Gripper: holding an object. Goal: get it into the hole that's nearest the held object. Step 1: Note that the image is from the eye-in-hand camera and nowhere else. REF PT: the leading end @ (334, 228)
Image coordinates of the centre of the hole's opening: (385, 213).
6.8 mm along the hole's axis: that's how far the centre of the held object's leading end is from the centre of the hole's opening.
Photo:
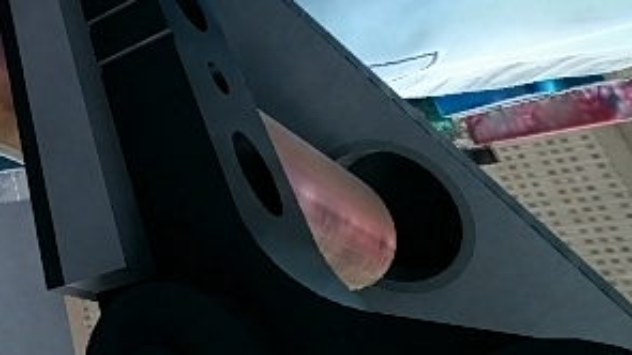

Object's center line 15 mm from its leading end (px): (307, 214)
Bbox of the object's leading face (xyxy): [276, 172, 398, 291]
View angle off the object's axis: 19.4 deg
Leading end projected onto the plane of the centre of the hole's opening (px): (340, 226)
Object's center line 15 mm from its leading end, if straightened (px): (317, 234)

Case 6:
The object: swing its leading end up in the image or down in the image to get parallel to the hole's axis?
Up

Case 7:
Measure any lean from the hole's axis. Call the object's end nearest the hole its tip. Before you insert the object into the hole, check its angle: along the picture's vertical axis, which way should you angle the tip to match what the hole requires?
Up

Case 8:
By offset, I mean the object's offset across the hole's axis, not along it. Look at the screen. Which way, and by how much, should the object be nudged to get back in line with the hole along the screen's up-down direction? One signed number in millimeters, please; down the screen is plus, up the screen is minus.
-3 mm

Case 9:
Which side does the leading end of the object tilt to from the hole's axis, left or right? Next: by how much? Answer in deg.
Right, 5.1 deg

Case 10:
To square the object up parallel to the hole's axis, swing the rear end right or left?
Right
